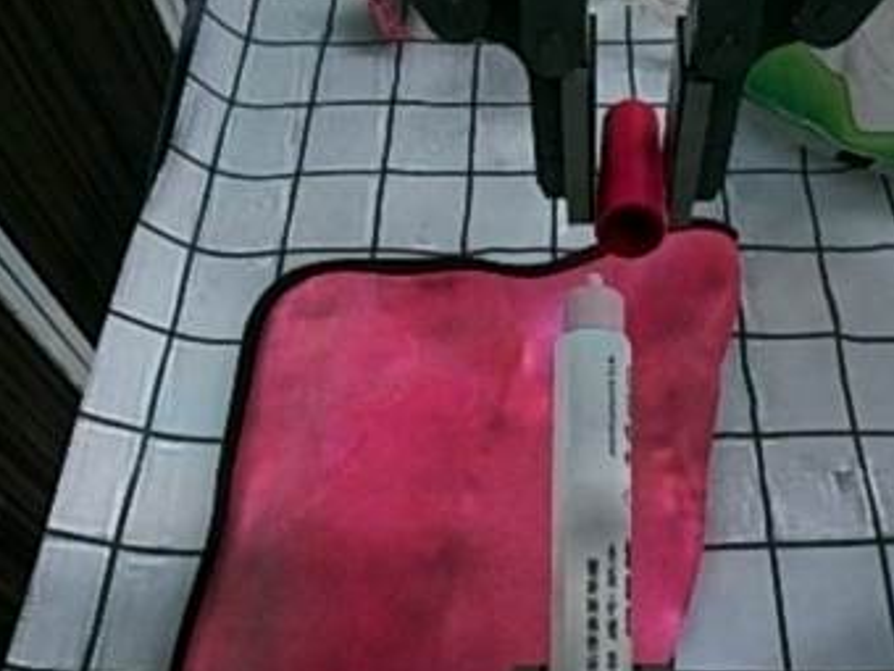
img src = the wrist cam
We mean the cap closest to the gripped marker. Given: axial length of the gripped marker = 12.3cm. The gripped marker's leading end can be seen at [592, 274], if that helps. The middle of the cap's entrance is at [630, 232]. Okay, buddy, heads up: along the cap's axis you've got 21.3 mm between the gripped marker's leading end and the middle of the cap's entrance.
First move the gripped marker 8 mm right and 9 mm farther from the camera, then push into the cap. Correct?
Not yet. Swing the gripped marker's tail end 16° closer to the camera, pivoting on its leading end. Then make that move, and guide it straight in.
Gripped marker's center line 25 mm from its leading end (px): [592, 390]
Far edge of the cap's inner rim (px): [629, 256]
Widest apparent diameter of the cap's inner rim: 62 px
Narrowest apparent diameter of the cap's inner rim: 50 px
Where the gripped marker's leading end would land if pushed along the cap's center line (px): [594, 200]
